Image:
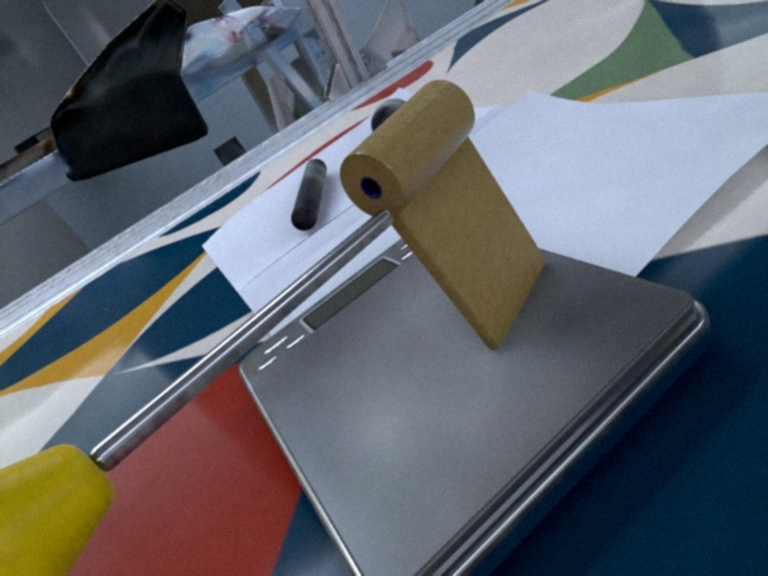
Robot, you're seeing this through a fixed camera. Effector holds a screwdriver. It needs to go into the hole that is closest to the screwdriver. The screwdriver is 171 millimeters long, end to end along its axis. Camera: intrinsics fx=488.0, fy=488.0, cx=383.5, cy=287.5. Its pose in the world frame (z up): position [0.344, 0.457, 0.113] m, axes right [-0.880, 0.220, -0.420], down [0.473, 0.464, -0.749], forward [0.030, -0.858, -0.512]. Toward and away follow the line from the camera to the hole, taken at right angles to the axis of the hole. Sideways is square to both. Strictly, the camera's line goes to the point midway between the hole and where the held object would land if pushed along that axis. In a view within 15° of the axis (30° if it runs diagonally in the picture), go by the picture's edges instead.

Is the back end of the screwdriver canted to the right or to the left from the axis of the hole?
left
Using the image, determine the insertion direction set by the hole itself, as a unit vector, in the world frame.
[-0.76, -0.65, 0.00]
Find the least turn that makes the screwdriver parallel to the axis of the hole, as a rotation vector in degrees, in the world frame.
[-4, 4, 2]
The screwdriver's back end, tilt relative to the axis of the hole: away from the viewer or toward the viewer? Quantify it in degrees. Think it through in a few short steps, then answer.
If it were straight, the screwdriver would be seen about 51° from end-on
It's seen about 50° from end-on
Its back end leans 51 - 50 = 1° toward the viewer, so its leading end points away from the viewer
Final answer: toward, 1°
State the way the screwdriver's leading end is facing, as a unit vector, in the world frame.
[-0.77, -0.63, -0.10]
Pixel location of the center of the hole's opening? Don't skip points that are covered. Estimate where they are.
(371, 188)
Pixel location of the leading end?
(387, 215)
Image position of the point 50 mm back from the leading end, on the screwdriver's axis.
(224, 354)
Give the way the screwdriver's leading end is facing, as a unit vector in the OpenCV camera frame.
[0.59, -0.58, 0.57]
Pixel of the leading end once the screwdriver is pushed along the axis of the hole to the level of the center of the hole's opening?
(392, 210)
